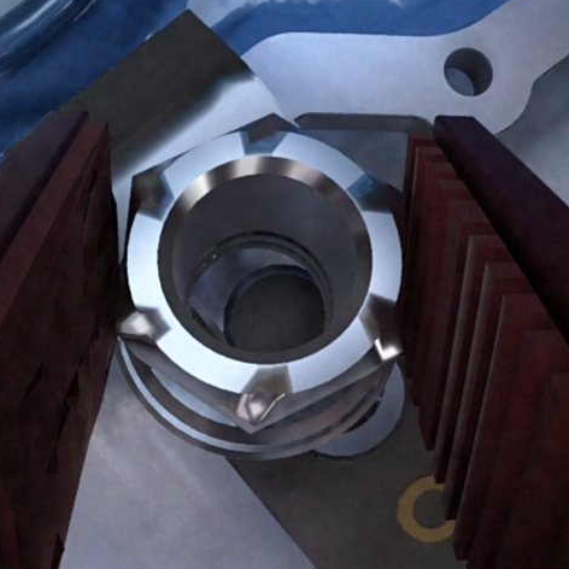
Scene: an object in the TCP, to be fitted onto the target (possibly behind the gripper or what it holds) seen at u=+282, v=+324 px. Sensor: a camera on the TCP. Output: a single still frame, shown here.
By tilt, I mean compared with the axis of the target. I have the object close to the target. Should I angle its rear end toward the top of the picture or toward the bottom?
Bottom
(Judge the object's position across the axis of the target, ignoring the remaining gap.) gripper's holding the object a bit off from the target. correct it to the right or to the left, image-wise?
to the right
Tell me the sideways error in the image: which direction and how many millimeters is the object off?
Left, 3 mm
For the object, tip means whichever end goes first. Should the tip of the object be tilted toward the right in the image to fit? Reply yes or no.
yes
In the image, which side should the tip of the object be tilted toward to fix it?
Right
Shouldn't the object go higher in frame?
No
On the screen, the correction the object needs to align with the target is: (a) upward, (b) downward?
(b) downward
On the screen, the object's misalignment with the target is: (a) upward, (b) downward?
(a) upward
